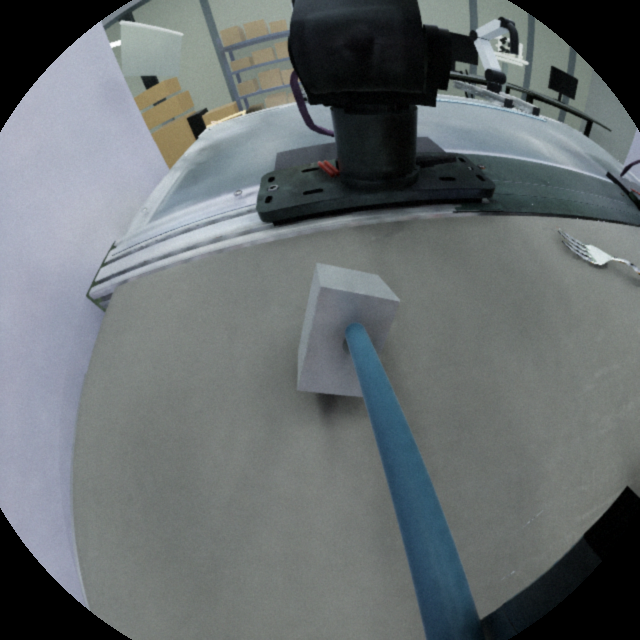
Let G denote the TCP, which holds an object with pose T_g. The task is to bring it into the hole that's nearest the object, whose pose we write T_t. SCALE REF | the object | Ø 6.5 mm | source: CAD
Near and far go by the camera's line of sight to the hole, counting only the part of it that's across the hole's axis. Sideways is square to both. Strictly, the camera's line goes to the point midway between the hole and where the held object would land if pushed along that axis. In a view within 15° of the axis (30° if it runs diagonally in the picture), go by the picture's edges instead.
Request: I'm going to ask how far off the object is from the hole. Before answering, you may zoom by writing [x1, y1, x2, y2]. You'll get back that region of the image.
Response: [300, 290, 430, 420]
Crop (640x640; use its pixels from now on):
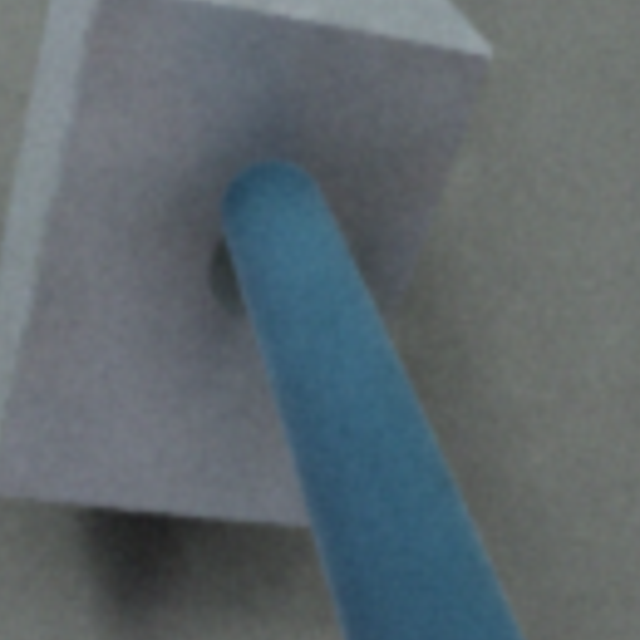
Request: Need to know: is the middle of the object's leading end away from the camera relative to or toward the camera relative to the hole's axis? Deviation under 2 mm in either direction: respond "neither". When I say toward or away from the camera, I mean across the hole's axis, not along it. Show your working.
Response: Leading end at (267,200), hole at (275,269)
Gap along the axis ≈ 0.4 mm
Pushed straight in, it lands at (266,197)
Its miss has a component of 70.7 px toward the camera
Scale that way ≈ 12.86 px/mm
Offset = 70.7 / 12.86 = 5.5 mm
Answer: Toward
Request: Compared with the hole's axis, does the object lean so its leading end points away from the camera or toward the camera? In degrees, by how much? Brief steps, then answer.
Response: If it were straight, the object would be seen about 31° from end-on
It's seen about 27° from end-on
Its back end leans 31 - 27 = 4° toward the camera, so its leading end points away from the camera
Answer: Away, 4°
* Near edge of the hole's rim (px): (256,215)
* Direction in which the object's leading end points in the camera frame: [-0.05, -0.39, 0.92]
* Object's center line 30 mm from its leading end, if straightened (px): (382,528)
